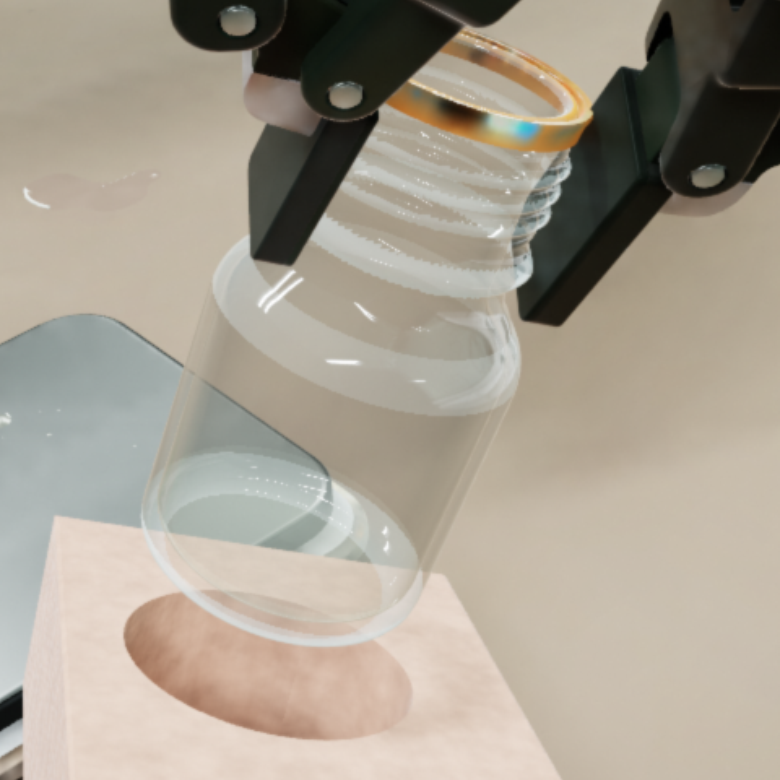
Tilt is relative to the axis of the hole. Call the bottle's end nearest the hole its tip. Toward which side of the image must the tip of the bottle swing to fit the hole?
Right

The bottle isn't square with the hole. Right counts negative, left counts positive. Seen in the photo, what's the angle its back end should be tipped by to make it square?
6°

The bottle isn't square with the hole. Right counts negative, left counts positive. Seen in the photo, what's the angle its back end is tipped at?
-6°

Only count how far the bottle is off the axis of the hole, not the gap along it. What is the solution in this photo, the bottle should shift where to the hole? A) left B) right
B

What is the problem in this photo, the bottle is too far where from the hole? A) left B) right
A

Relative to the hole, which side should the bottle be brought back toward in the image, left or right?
Right

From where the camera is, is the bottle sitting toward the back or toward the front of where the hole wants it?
back

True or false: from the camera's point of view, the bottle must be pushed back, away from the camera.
False

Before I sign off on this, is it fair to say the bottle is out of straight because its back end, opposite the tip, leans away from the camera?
No
